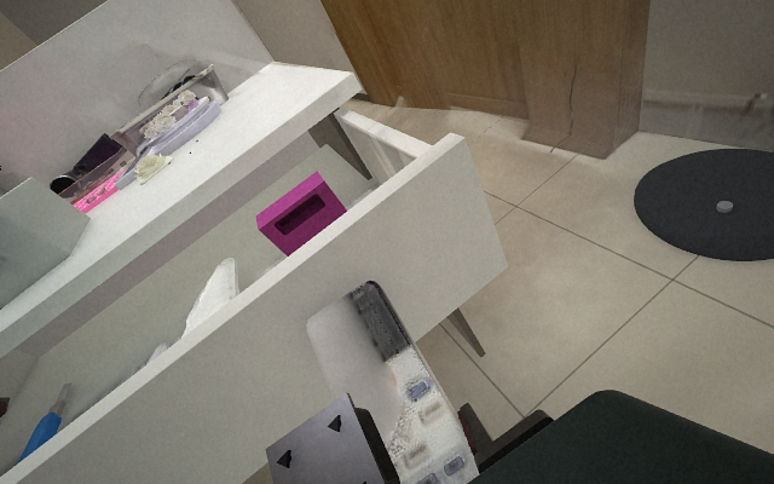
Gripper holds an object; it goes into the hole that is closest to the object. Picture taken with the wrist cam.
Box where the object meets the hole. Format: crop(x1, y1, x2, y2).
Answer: crop(160, 24, 620, 484)
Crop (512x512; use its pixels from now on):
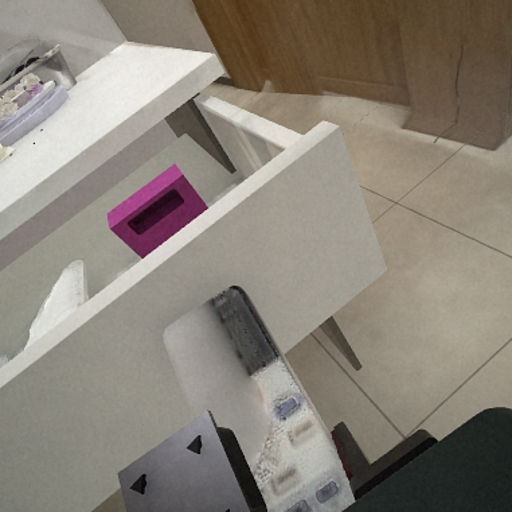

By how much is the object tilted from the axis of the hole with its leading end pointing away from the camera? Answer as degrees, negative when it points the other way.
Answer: -18

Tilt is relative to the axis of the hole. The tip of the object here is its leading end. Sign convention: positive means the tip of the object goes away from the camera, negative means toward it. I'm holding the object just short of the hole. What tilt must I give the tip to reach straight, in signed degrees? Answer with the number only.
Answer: 18

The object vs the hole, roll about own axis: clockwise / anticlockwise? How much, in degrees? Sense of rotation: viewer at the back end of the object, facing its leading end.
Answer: 2° clockwise

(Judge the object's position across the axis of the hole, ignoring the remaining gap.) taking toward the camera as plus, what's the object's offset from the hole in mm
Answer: +10 mm

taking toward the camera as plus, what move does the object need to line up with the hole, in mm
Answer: -10 mm

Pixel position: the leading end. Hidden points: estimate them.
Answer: [203, 308]

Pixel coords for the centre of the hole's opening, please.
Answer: [156, 212]

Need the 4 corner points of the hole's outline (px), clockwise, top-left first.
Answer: [125, 223], [174, 187], [185, 201], [139, 236]

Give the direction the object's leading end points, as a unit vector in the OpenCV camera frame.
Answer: [-0.46, -0.70, 0.55]

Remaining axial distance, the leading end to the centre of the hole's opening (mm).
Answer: Unclear at this size: about 134 to 169 mm. A closer look would help.

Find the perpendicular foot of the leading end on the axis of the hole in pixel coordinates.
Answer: [204, 320]

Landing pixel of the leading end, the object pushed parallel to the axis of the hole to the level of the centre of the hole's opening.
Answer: [154, 203]

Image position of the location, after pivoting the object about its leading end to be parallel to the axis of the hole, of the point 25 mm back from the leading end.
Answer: [216, 338]
